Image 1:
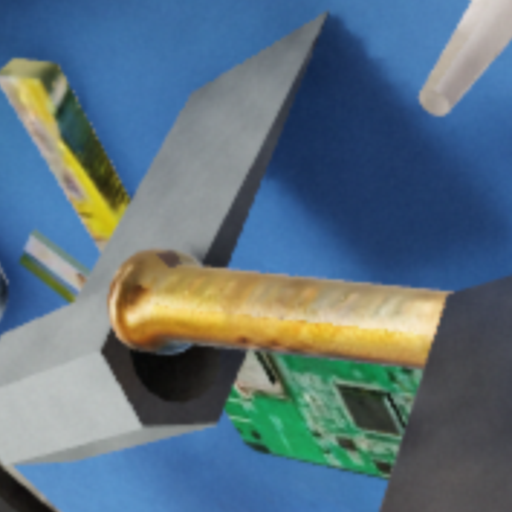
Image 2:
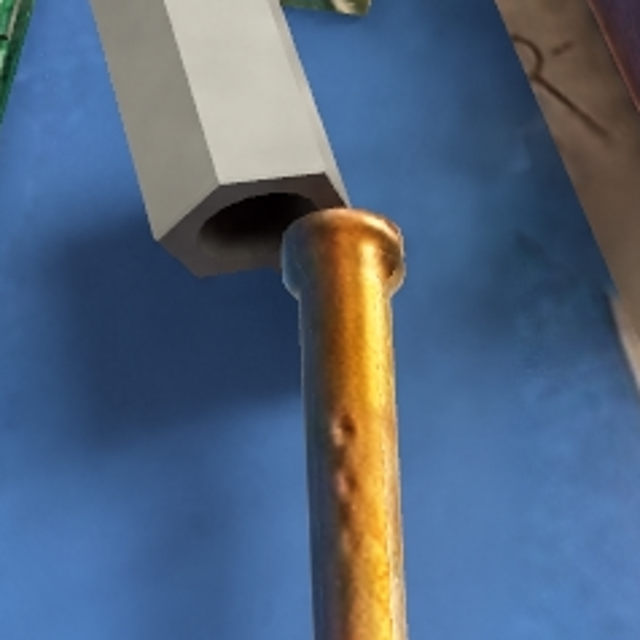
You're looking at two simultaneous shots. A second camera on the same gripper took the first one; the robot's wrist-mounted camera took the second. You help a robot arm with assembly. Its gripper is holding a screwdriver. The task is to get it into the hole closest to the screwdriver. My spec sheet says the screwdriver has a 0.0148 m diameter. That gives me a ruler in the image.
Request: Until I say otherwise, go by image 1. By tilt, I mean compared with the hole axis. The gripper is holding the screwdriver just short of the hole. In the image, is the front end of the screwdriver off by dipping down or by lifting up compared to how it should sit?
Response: up
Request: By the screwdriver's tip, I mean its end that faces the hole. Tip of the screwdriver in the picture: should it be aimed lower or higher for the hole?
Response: lower
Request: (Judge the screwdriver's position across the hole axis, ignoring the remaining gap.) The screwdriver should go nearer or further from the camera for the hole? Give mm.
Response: Further, 4.4 mm.
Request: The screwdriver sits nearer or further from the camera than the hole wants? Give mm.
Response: Nearer, 4.4 mm.
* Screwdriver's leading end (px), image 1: (145, 299)
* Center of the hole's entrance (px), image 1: (176, 350)
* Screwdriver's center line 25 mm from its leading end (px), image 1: (251, 311)
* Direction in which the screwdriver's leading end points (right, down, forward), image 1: [-0.71, 0.05, 0.71]
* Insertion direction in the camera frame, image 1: [-0.62, 0.31, 0.72]
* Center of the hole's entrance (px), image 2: (258, 227)
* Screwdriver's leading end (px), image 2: (341, 233)
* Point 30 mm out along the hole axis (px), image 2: (326, 448)
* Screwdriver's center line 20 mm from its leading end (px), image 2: (348, 377)
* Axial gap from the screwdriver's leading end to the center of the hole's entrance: 3.9 mm
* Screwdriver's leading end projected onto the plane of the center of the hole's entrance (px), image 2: (332, 207)
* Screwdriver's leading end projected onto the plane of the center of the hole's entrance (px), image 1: (133, 304)
